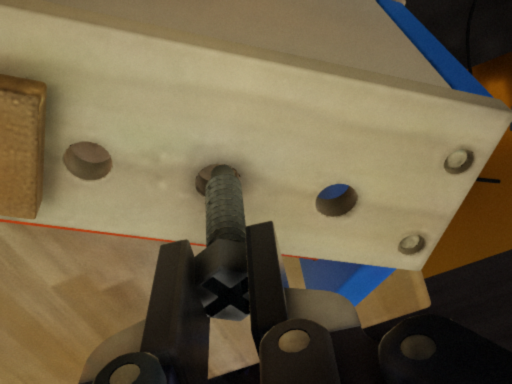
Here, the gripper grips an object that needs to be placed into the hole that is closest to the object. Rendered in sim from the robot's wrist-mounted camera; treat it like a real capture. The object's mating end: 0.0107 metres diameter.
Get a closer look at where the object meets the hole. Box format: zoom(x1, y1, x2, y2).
zoom(170, 130, 310, 270)
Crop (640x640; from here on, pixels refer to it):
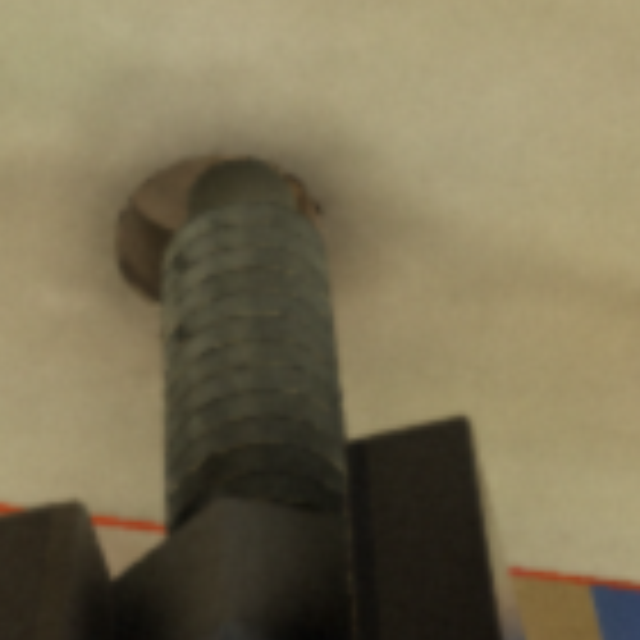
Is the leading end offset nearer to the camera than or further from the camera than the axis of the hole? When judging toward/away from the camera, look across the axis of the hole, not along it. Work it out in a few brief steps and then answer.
Leading end at (239, 199), hole at (220, 241)
Gap along the axis ≈ 0.4 mm
Pushed straight in, it lands at (239, 196)
Its miss has a component of 44.1 px nearer to the camera
Scale that way ≈ 11.78 px/mm
Offset = 44.1 / 11.78 = 3.7 mm
Answer: nearer
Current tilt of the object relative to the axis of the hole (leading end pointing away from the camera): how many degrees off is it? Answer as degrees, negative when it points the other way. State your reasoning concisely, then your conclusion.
Leading end at (239, 199)
30 mm back along its center line: (258, 489)
If it were straight, that would be at (264, 492)
The difference has a component of 3.5 px nearer to the camera
At about 12.71 px/mm, that's 3.5 / 12.71 = 0.3 mm
Its tail end leans asin(0.3 / 30) = 1° that way, so its leading end points further from the camera
Answer: +1
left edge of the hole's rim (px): (118, 249)
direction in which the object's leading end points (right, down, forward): [-0.09, -0.59, 0.80]
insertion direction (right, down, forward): [-0.10, -0.60, 0.79]
